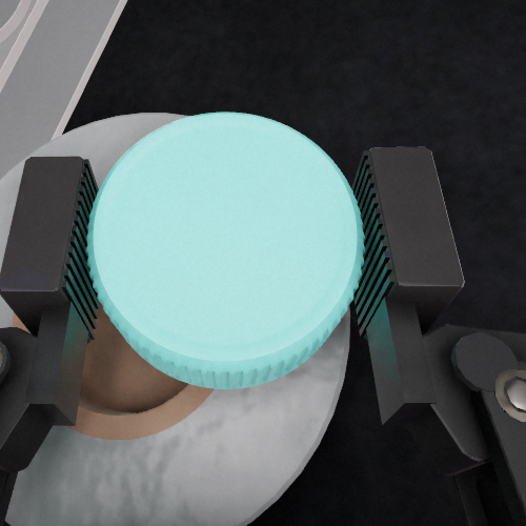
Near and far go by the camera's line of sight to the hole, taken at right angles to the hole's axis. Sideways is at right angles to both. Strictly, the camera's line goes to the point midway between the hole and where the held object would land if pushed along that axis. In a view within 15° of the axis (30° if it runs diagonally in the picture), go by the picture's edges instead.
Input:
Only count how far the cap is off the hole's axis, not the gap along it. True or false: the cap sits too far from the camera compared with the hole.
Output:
False

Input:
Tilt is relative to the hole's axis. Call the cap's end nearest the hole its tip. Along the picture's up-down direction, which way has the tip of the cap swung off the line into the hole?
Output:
Downward

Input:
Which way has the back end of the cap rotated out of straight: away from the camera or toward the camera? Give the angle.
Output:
Toward the camera, 6°

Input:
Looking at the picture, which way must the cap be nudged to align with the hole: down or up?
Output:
Down

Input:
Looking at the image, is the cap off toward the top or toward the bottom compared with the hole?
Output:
It's off toward the top of the image.

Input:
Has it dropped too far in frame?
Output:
No
